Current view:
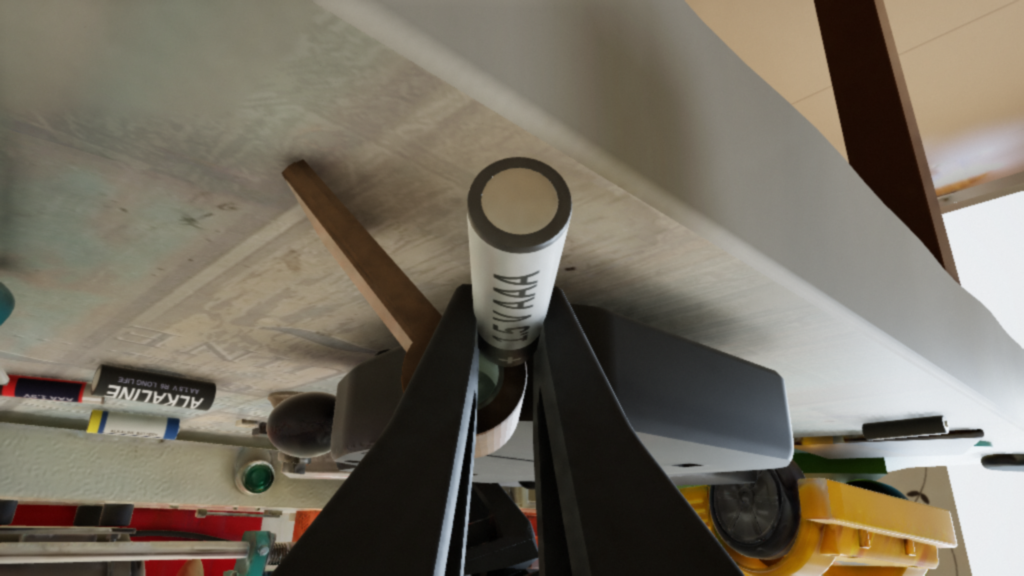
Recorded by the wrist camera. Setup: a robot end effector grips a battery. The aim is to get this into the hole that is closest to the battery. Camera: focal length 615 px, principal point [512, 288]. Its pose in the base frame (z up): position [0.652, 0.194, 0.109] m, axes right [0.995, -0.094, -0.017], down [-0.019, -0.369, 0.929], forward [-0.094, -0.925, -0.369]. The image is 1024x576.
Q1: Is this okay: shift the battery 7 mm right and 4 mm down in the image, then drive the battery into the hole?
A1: No. That move goes the wrong way. Move the battery 7 mm left and 4 mm down in the image. Then guide it straight in.
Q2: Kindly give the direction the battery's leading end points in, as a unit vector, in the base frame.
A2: [-0.13, -0.99, 0.01]
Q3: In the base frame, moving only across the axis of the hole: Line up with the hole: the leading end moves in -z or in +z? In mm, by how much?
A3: +z, 4 mm
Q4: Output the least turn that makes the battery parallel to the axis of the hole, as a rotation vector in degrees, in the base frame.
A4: [1, 0, 0]
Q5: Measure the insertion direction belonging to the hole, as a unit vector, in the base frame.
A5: [-0.12, -0.99, 0.00]
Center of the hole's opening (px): [464, 372]
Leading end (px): [507, 339]
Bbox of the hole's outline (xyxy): [429, 340, 498, 407]
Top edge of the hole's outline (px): [465, 339]
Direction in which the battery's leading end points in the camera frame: [-0.03, 0.38, 0.92]
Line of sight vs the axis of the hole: 14.0°
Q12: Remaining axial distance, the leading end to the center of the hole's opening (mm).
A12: Hard to tell from nearly end-on: about 0 to 9 mm. A side view would settle it.
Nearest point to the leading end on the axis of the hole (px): [462, 363]
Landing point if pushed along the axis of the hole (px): [506, 349]
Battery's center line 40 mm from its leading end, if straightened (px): [515, 224]
